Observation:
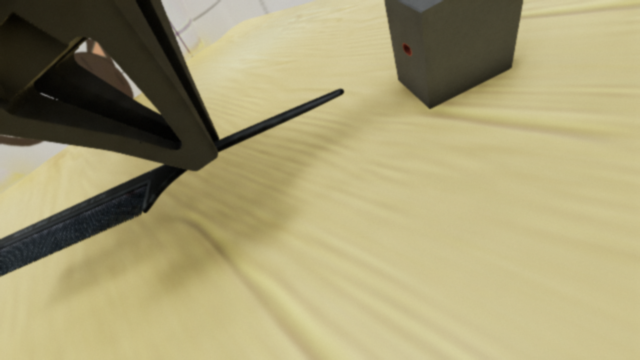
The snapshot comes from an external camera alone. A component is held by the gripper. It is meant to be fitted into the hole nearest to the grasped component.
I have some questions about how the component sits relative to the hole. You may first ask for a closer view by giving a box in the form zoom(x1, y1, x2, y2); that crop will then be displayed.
zoom(230, 0, 450, 220)
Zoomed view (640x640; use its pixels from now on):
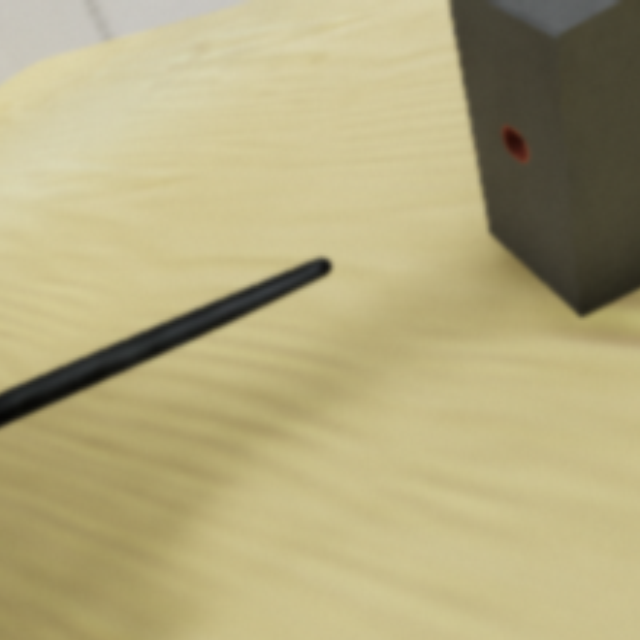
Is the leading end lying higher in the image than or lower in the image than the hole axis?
lower
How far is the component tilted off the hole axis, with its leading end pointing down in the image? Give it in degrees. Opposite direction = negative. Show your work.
Leading end at (330, 263)
50 mm back along its center line: (47, 387)
If it were straight, that would be at (56, 407)
The difference has a component of 21.8 px up in the image
At about 6.31 px/mm, that's 21.8 / 6.31 = 3.5 mm
Its rear end leans asin(3.5 / 50) = 4° that way, so its leading end points down in the image
So: 4
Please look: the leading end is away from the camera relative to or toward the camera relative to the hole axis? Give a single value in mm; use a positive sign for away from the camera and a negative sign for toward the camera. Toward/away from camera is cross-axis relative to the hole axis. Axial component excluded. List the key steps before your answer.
Leading end at (330, 263), hole at (515, 144)
Gap along the axis ≈ 34.5 mm
Pushed straight in, it lands at (529, 158)
Its miss has a component of 8.7 px toward the camera
Scale that way ≈ 2.57 px/mm
Offset = 8.7 / 2.57 = 3.4 mm
So: -3.4
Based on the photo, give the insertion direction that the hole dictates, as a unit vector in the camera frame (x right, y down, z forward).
[0.89, -0.45, -0.08]
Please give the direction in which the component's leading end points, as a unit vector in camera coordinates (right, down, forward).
[0.92, -0.38, -0.08]
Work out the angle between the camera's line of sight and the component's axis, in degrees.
83
